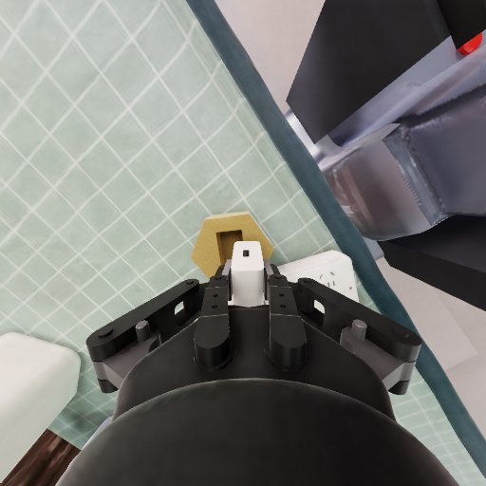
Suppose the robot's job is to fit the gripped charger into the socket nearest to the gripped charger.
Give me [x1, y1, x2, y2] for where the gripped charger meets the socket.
[180, 220, 290, 330]
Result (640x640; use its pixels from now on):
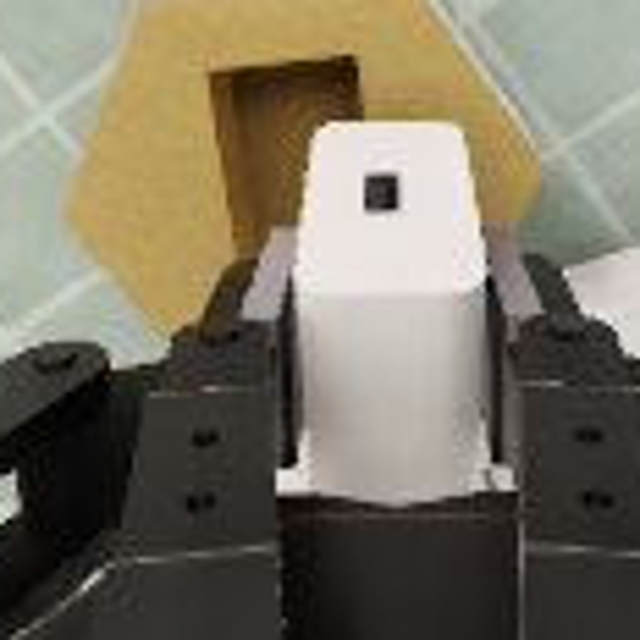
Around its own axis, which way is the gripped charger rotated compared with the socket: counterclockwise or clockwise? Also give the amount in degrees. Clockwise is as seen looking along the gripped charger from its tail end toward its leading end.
5° clockwise
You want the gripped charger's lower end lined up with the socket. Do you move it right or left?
Left
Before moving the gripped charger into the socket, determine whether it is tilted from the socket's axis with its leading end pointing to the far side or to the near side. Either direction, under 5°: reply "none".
Near side
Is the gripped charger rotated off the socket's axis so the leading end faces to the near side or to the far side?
Near side
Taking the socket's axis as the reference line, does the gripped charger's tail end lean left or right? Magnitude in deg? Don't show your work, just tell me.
2° right
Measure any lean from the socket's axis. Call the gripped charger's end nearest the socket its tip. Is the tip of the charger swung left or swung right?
It's swung left.
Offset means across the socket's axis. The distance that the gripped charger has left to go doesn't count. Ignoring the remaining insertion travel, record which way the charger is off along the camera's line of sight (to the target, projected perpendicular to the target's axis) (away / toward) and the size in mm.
Away, 4 mm
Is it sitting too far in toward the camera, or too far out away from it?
Too far out away from it
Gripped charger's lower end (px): (389, 239)
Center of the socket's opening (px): (298, 194)
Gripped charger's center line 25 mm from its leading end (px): (390, 323)
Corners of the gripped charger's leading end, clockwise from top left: (325, 122), (450, 120), (446, 341), (335, 342)
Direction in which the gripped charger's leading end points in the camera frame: [0.02, -0.45, 0.89]
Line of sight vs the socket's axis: 20°
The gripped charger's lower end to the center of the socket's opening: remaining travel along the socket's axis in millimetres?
Hard to tell at this size: roughly 2 to 21 mm. A closer look would help.
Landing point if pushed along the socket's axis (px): (389, 226)
